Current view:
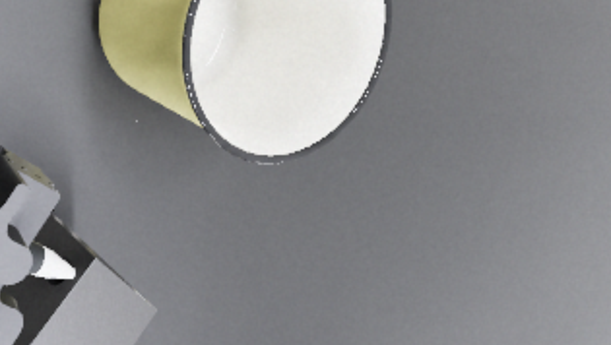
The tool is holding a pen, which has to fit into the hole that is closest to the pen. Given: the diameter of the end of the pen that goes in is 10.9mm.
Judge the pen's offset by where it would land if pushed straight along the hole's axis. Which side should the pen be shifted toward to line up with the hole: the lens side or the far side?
the far side
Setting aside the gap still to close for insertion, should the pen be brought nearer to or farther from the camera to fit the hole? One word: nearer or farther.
farther
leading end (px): [72, 273]
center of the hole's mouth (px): [59, 270]
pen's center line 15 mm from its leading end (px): [42, 261]
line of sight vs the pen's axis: 49.3°
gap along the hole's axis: 1 mm
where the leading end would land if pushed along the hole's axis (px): [74, 275]
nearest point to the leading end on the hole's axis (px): [56, 268]
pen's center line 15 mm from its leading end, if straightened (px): [46, 252]
